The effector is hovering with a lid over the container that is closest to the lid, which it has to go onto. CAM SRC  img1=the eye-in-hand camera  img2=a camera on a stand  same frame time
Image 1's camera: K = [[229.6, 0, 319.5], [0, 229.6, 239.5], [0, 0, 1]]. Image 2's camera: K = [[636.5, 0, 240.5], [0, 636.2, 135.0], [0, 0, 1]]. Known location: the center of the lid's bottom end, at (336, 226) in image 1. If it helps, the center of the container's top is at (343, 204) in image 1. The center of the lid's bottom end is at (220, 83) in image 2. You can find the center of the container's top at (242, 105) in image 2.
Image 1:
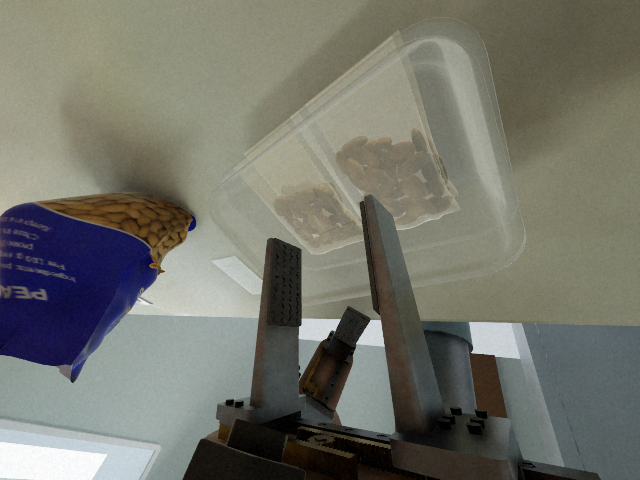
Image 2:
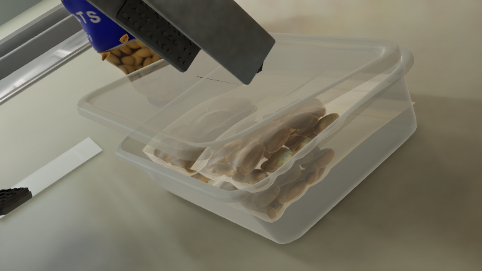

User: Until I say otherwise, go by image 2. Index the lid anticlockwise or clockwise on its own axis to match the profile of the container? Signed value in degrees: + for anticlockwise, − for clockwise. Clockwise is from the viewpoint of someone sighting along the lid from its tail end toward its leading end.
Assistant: 0
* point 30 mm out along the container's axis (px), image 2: (215, 57)
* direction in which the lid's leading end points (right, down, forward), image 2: [0.29, 0.88, 0.36]
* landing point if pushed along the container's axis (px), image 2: (234, 108)
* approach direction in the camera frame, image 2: [0.47, 0.80, 0.37]
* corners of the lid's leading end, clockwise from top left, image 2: (67, 109), (228, 35), (423, 49), (206, 170)
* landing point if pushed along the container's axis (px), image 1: (341, 210)

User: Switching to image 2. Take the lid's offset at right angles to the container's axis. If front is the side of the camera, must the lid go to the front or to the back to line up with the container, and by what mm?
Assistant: To the front, 2 mm.

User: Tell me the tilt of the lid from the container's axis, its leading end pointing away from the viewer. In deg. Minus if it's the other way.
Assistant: 0

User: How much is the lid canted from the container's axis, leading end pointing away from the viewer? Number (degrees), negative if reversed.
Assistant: 0

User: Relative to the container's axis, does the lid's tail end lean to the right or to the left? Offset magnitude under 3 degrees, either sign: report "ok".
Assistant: right

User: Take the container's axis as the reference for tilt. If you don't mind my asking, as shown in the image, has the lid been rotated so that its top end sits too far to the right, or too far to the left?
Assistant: Its top end sits 11° too far to the right.
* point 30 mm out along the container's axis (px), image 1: (333, 238)

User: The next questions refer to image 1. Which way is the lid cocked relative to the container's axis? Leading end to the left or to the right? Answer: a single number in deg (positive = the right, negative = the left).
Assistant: 5

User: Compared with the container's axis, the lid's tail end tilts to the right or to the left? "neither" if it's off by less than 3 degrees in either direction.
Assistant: left
